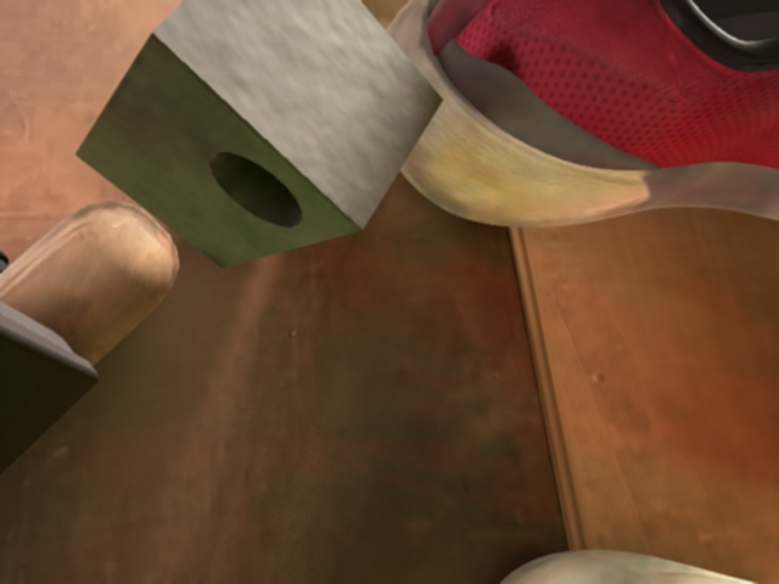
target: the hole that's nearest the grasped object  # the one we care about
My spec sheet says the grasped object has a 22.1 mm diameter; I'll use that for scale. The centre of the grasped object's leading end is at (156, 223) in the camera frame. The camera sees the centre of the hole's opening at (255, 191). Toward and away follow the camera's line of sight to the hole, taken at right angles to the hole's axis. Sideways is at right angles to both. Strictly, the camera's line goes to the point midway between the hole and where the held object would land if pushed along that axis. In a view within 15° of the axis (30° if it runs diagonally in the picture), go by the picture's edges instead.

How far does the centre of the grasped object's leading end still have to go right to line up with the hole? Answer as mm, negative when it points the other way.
+11.7
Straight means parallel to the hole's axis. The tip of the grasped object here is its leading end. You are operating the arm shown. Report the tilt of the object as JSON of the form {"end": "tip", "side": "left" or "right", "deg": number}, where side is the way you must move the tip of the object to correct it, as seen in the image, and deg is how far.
{"end": "tip", "side": "left", "deg": 9}
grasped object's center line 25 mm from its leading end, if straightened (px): (69, 331)
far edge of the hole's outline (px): (241, 206)
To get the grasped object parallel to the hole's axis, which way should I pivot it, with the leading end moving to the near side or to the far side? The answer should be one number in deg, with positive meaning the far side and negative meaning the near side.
+13
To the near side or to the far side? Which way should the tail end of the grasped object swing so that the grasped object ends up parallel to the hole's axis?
near side
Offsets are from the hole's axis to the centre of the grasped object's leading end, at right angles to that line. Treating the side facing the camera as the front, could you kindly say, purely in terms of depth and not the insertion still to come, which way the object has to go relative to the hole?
Toward the back
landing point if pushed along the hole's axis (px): (223, 141)
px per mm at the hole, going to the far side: 1.8
